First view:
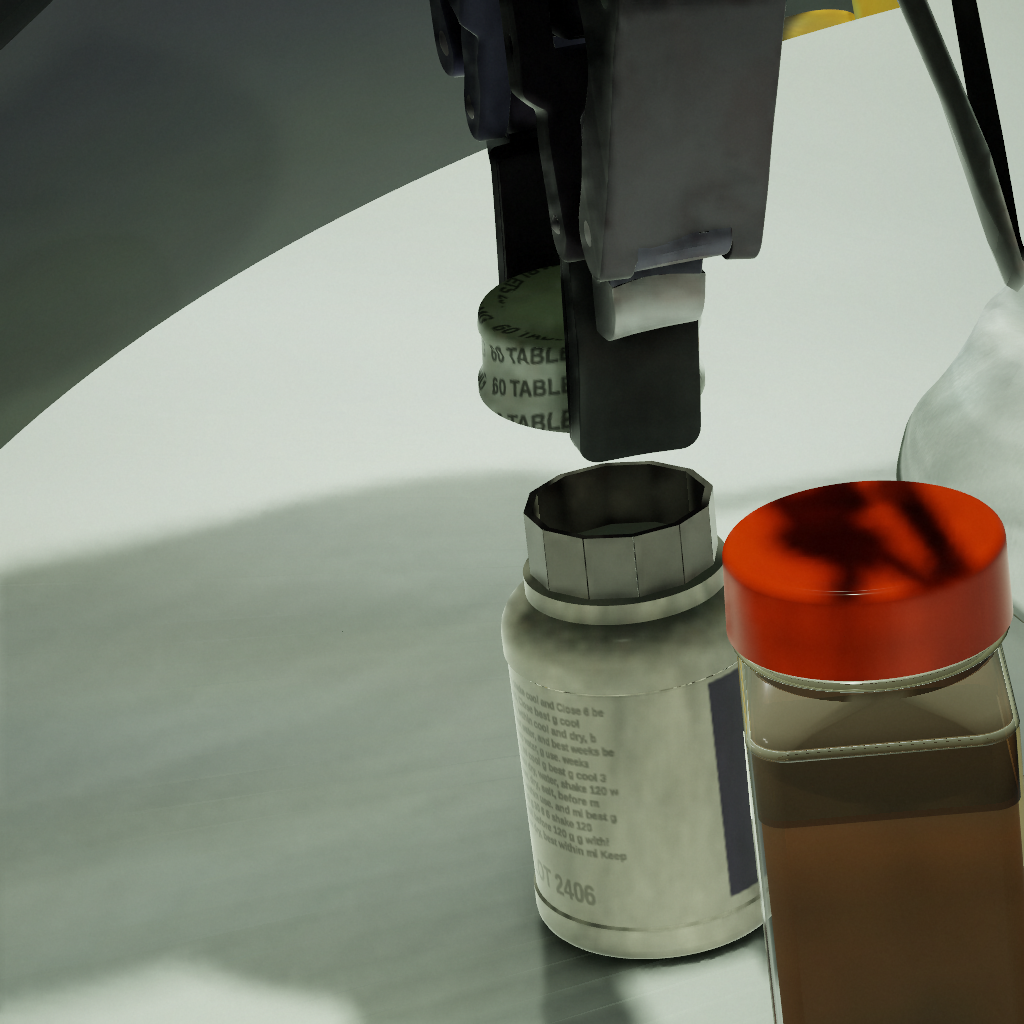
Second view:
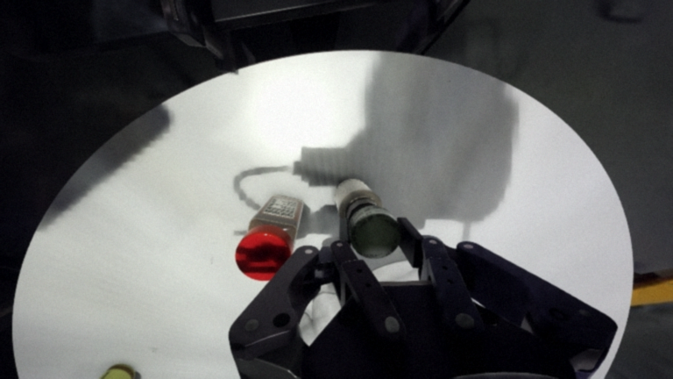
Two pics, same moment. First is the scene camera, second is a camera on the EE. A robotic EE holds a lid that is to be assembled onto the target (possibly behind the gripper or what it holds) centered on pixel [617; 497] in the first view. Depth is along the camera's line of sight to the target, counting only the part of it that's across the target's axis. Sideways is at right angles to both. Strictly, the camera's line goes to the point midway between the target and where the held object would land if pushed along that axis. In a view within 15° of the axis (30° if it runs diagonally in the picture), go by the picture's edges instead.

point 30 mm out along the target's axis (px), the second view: (375, 234)

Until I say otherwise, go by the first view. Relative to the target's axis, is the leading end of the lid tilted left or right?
left

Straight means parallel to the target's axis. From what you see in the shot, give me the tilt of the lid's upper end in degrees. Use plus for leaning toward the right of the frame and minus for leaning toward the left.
4.4°
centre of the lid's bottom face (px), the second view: (372, 227)
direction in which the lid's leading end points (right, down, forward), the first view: [0.04, 0.89, 0.46]

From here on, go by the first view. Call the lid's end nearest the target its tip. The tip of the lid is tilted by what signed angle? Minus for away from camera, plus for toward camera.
-3.4°
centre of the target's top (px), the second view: (366, 220)

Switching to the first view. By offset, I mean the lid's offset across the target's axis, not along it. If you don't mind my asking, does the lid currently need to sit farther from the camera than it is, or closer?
farther

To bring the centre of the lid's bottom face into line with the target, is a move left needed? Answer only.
no

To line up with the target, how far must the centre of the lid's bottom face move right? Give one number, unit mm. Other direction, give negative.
2.2
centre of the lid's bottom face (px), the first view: (591, 383)
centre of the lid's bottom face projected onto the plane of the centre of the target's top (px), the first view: (605, 501)
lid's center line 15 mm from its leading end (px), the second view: (376, 237)
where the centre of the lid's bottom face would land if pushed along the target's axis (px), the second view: (366, 217)
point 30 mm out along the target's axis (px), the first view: (599, 340)
